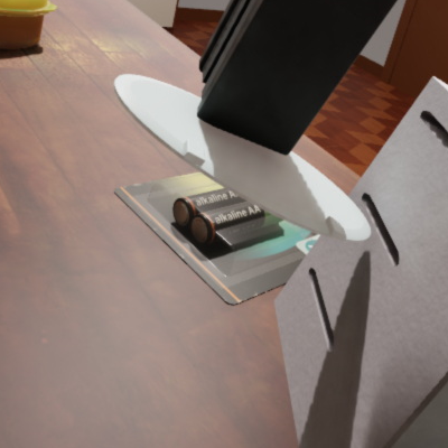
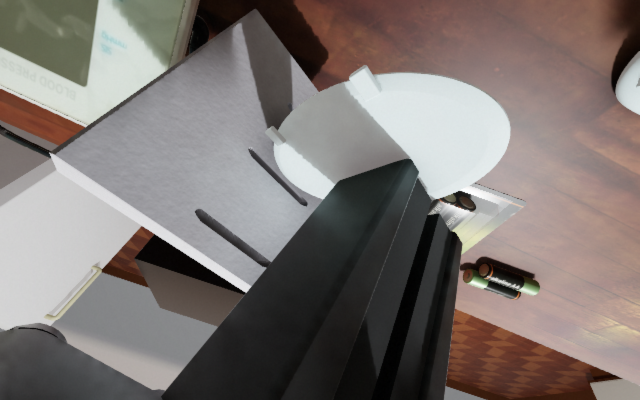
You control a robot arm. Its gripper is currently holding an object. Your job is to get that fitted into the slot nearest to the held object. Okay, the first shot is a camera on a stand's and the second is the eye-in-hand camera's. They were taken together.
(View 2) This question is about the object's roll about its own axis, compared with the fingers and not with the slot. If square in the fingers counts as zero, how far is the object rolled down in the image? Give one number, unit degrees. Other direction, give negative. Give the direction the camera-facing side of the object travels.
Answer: 6
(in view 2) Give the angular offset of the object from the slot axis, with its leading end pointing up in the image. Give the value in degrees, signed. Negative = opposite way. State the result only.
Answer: 1
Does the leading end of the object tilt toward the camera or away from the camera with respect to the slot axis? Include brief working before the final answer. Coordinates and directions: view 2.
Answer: If it were straight, the object would be seen about 37° from end-on
It's seen about 31° from end-on
Its back end leans 37 - 31 = 6° toward the camera, so its leading end points away from the camera
Final answer: away
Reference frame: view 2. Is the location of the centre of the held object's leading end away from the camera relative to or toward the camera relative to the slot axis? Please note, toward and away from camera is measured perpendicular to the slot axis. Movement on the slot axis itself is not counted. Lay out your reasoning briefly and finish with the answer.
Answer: View 2: leading end at x=288, y=178, slot at x=279, y=179
View 1: leading end at x=367, y=224, slot at x=379, y=225
Let g be the gap along the axis, d the offset away from view 2's camera, and s the offset downward in view 2
s ≈ 0.5 mm
In view 2 it looks 3.0 mm out along the axis: 0.57 g + 0.82 d = 3.0
In view 1 it looks 2.7 mm out along the axis: 0.86 g + 0.42 d + 0.3 s = 2.7
Solving: g = 1.8 mm, d = 2.4 mm
Final answer: away
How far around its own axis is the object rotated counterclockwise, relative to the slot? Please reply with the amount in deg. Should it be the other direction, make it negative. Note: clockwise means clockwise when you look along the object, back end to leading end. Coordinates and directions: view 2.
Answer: -1
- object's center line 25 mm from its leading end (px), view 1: x=288, y=179
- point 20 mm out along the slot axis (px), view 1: x=312, y=194
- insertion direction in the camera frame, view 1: [0.82, 0.42, 0.39]
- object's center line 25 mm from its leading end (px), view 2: x=331, y=166
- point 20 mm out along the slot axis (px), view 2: x=314, y=167
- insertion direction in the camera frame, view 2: [-0.66, 0.12, 0.74]
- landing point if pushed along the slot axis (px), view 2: x=285, y=179
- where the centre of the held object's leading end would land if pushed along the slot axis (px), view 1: x=373, y=227
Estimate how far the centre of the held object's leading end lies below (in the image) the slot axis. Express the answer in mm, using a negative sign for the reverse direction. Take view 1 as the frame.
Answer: 0.9
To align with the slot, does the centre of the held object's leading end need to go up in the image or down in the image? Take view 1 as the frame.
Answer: up
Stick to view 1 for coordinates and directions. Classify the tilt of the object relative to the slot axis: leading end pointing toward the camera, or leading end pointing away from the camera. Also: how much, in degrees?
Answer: 4° away
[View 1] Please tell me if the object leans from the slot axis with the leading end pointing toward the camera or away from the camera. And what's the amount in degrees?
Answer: 4° away
